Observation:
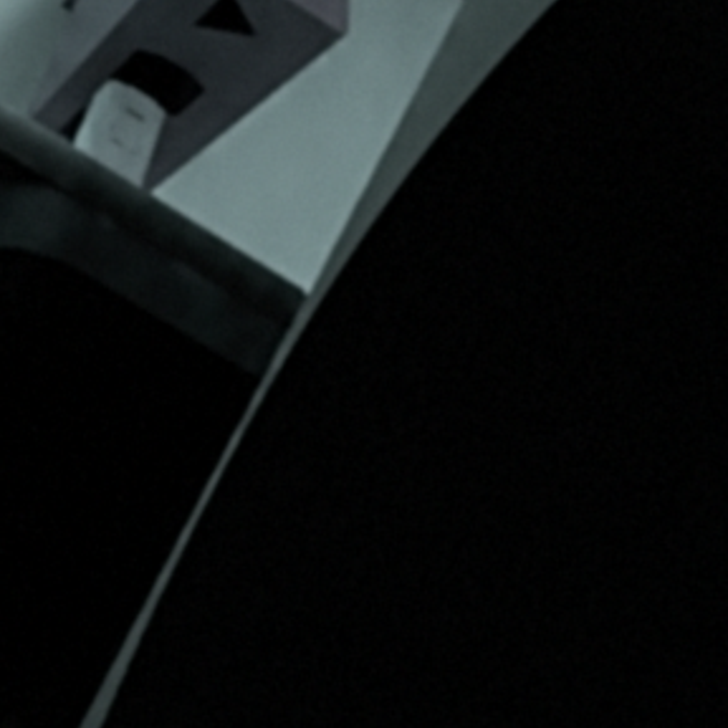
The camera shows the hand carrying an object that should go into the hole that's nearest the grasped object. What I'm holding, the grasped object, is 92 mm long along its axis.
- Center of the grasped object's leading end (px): (131,104)
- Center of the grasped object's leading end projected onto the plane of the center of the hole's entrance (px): (136,87)

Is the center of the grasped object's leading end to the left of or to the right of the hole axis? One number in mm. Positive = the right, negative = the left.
-3.3
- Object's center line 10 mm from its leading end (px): (110,155)

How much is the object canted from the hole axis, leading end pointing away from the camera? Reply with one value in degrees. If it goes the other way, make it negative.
-4
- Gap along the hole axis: 3.6 mm

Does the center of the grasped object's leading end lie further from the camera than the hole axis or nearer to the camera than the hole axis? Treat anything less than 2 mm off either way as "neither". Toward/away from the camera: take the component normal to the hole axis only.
Further

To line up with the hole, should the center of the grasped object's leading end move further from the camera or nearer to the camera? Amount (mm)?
Nearer, 2.9 mm
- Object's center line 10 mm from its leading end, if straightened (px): (115,154)
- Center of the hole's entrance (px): (158,82)
